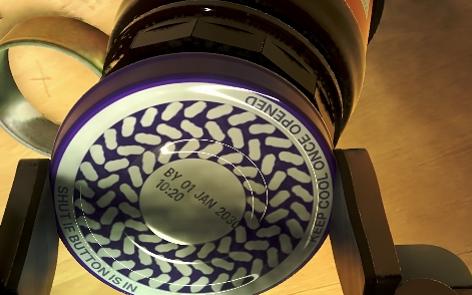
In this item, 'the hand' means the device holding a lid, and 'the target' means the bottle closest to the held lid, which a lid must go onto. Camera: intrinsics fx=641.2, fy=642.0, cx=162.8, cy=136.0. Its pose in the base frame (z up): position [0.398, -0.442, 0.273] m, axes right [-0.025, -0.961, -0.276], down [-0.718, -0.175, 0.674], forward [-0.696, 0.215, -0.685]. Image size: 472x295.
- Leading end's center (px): [191, 180]
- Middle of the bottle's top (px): [207, 137]
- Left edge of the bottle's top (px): [93, 99]
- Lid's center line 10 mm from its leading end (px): [192, 207]
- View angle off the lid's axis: 36 degrees
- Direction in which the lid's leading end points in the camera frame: [0.02, -0.53, 0.85]
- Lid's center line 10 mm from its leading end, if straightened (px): [181, 212]
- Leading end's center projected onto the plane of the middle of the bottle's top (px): [204, 142]
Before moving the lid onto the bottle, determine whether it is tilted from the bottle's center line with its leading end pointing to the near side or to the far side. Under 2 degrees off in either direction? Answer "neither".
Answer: Far side
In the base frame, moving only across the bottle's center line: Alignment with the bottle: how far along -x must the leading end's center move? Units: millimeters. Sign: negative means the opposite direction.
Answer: -1.7
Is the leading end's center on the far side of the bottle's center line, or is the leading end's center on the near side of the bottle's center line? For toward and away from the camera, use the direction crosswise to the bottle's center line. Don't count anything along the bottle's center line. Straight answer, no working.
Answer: Far side
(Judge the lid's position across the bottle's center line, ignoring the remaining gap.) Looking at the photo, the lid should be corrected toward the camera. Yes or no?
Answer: Yes
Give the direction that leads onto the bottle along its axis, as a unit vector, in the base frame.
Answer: [0.00, 0.00, -1.00]
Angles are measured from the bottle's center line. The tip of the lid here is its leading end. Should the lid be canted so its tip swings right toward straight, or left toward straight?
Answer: Right
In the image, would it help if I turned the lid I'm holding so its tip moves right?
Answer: Yes
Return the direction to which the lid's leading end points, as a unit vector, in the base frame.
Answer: [-0.21, 0.25, -0.95]
